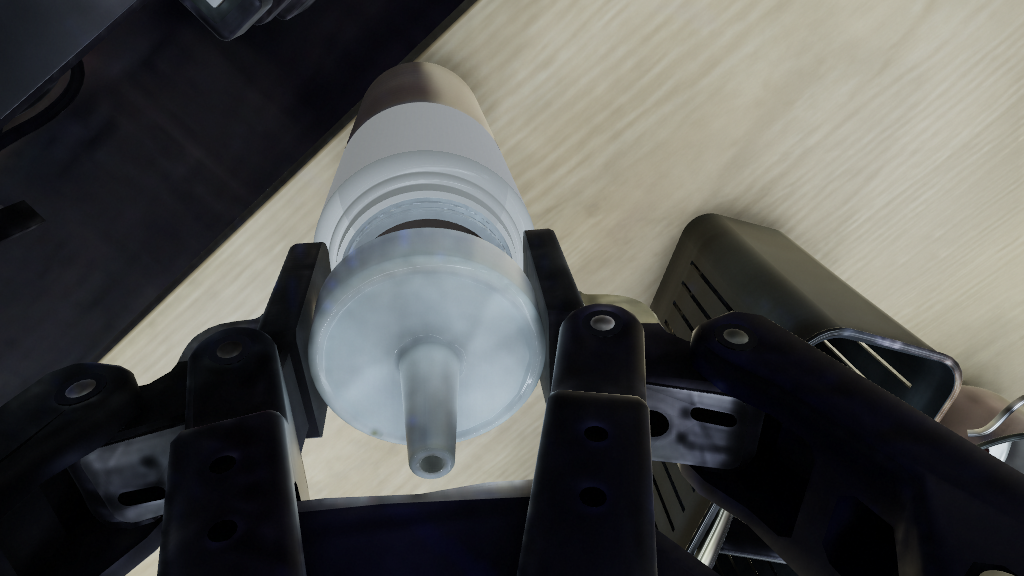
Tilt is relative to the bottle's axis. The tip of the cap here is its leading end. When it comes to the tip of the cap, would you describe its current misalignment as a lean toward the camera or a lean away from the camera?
Toward
